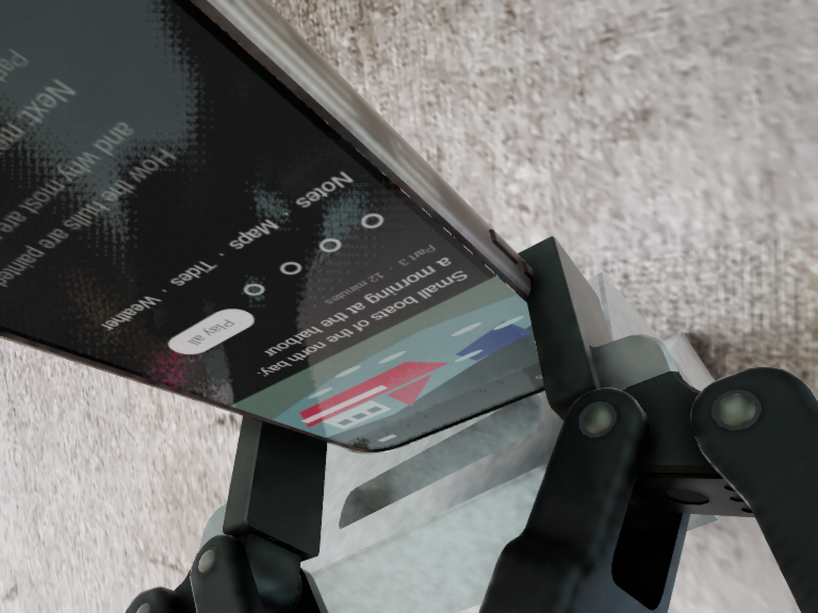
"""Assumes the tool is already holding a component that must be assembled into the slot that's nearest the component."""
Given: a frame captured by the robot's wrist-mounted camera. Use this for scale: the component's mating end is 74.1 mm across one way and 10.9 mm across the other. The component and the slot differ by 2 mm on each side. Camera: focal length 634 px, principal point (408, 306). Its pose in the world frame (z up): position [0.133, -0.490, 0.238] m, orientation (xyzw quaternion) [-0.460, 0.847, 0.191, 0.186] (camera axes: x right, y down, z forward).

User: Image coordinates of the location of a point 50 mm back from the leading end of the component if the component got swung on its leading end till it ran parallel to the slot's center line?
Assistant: (345, 278)

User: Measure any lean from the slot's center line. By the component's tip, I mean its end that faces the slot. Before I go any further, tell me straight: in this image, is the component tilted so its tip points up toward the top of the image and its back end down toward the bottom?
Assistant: Yes

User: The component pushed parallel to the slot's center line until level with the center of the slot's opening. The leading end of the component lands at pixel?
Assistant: (498, 418)

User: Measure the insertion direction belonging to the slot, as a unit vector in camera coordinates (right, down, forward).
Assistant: [0.69, 0.65, 0.33]

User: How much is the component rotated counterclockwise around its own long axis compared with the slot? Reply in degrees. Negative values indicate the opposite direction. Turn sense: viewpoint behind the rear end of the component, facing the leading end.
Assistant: 0

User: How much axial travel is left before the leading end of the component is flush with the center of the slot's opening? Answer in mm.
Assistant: 8 mm

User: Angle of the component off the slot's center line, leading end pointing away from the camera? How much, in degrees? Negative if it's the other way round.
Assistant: 29

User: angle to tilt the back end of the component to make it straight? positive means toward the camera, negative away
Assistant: -29°

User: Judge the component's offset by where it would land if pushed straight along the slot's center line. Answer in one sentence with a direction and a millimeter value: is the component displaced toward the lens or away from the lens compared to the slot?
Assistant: It is displaced 12 mm toward the lens.

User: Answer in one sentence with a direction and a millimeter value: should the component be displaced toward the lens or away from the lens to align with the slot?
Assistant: It should be displaced 12 mm away from the lens.

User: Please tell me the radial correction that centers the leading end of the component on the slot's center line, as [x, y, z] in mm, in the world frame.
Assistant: [-2.2, 24.5, 3.6]

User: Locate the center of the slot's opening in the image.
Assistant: (430, 464)

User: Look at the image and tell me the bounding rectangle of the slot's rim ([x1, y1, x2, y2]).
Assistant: [335, 387, 542, 531]

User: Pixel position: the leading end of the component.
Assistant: (479, 401)

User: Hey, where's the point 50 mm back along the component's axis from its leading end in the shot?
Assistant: (366, 339)

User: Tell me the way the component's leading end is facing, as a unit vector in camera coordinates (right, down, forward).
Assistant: [0.56, 0.37, 0.74]

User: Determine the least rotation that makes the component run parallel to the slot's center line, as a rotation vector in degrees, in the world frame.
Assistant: [-5, 28, 8]

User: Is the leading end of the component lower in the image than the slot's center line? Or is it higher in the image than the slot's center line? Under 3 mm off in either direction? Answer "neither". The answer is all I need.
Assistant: higher

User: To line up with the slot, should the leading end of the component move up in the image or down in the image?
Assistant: down
